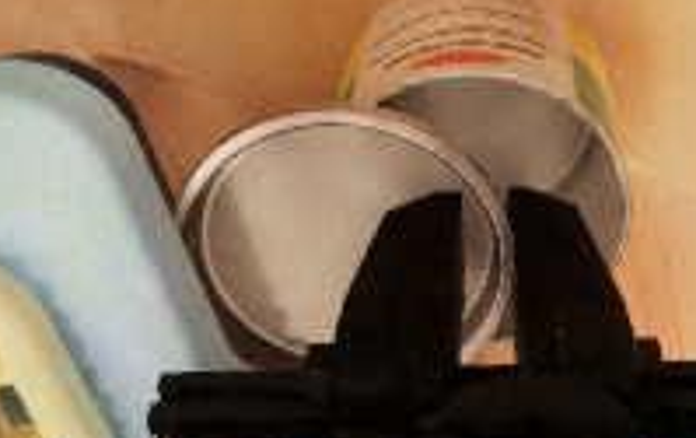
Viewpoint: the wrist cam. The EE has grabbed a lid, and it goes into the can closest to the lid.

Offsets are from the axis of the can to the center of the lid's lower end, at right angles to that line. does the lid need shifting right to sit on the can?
yes

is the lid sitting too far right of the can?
no

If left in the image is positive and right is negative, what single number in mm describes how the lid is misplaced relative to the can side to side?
+22.6 mm

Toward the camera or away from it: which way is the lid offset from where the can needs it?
Away
